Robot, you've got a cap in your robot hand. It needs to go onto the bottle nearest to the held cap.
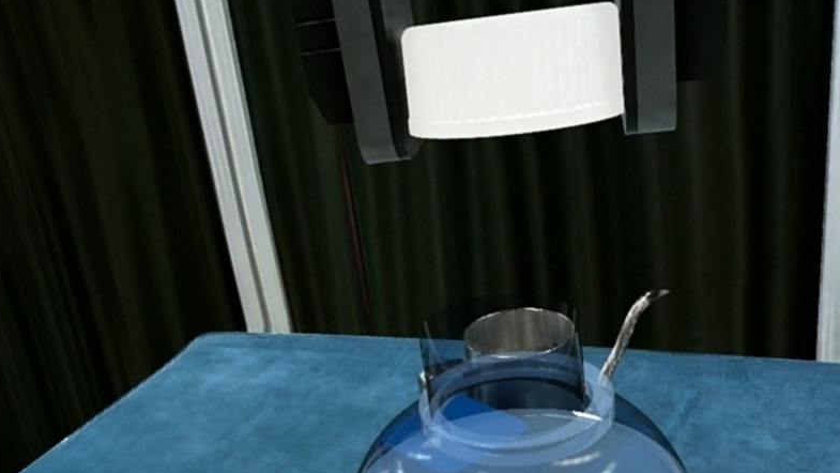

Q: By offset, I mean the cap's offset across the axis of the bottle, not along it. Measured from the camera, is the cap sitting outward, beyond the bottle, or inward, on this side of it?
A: Outward
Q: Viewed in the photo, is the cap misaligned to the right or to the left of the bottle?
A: Right
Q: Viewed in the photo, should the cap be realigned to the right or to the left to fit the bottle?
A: Left
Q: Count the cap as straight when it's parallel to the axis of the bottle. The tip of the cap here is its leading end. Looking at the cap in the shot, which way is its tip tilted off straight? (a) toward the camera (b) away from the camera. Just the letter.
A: a
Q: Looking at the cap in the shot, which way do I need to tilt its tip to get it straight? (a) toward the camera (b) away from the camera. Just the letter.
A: b
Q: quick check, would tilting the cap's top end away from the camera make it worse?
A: yes
